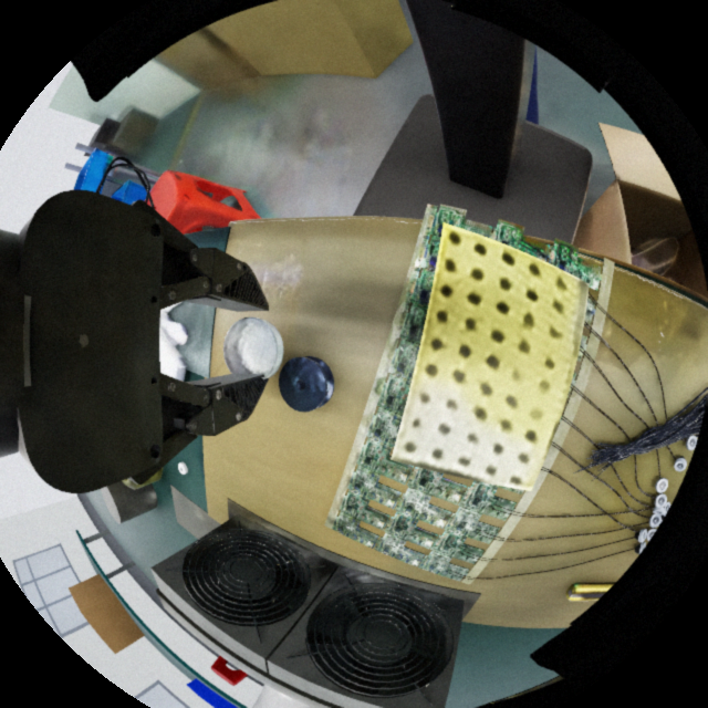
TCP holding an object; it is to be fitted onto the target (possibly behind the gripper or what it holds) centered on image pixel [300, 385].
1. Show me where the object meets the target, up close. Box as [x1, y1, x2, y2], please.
[130, 270, 340, 480]
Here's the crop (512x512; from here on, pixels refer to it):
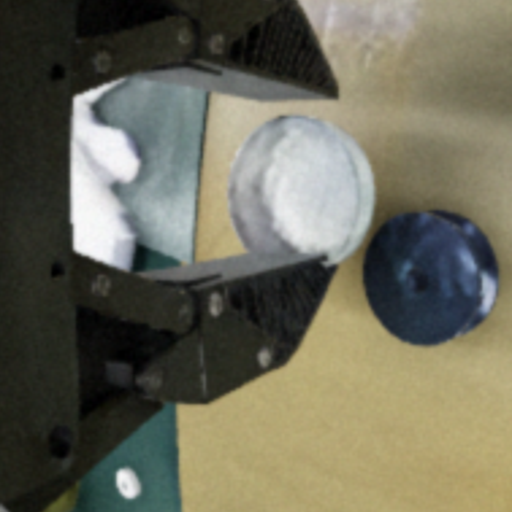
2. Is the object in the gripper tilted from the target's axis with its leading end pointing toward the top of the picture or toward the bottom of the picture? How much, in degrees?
Up, 1.7 degrees
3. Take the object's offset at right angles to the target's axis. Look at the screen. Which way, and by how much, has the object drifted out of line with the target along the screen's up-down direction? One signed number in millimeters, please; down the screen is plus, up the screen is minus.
-29.8 mm
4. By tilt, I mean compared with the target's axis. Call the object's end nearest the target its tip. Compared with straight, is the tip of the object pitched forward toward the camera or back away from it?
The tip is pitched back away from the camera.
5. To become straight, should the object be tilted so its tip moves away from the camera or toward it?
It should be tilted so its tip moves toward the camera.
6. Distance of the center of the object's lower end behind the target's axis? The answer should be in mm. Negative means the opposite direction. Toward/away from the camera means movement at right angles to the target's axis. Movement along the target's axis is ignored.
24.4
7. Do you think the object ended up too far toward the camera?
No
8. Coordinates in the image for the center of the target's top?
[417, 280]
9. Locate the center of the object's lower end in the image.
[305, 194]
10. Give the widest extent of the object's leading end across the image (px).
155 px
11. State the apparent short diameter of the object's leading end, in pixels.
130 px
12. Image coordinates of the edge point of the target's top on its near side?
[477, 274]
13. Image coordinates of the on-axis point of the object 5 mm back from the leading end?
[296, 195]
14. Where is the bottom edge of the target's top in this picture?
[428, 347]
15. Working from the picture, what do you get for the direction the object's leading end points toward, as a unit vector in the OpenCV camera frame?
[0.20, -0.05, 0.98]
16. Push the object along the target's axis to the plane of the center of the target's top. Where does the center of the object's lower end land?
[340, 193]
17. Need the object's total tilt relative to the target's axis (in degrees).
10.1 degrees
